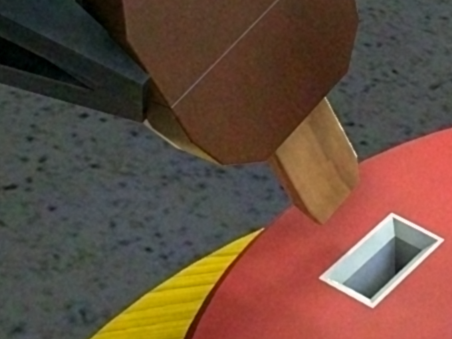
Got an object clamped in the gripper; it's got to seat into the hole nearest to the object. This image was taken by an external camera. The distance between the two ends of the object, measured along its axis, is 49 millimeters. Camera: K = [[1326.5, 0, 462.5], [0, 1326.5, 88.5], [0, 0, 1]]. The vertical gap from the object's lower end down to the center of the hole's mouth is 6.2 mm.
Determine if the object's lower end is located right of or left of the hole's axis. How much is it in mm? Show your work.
Leading end at (338,202), hole at (382,258)
Gap along the axis ≈ 6.2 mm
Pushed straight in, it lands at (339,241)
Its miss has a component of 42.4 px left
Scale that way ≈ 8.4 px/mm
Offset = 42.4 / 8.4 = 5.0 mm
=> Left, 5.0 mm
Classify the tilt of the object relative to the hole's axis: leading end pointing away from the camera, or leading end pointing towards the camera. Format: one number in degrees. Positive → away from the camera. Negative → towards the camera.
+4
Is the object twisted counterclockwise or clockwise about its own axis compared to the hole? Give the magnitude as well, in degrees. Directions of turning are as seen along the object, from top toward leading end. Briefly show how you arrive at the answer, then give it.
Across its leading end, its midline runs from (317,227) to (359,178)
Matched to the hole, that would run from (318,227) to (357,178)
So it's rolled about 3° clockwise
=> Clockwise, 3 degrees
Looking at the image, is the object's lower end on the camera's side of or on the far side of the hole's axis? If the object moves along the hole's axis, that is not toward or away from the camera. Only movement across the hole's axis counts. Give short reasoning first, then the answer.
Leading end at (338,202), hole at (382,258)
Gap along the axis ≈ 6.2 mm
Pushed straight in, it lands at (339,241)
Its miss has a component of 19.0 px away from the camera
Scale that way ≈ 5.85 px/mm
Offset = 19.0 / 5.85 = 3.2 mm
=> Far side
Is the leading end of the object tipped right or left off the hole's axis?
Right
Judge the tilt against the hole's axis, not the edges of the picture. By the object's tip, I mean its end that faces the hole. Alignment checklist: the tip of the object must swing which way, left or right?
left
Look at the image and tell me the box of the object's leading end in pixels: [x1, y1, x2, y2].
[313, 177, 363, 229]
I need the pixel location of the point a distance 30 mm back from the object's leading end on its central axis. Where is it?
(230,13)
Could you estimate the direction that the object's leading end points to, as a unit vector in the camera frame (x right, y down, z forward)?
[0.31, 0.70, 0.64]
